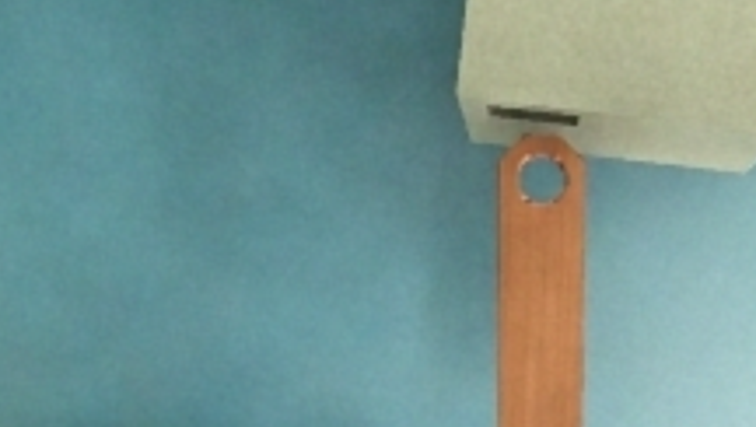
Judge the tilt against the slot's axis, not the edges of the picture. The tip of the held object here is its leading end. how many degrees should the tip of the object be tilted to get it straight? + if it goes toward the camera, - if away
-8.4°
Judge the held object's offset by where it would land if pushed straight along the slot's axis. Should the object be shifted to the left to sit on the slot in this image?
Yes
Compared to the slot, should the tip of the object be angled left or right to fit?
Right.
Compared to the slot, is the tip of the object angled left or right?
Left.
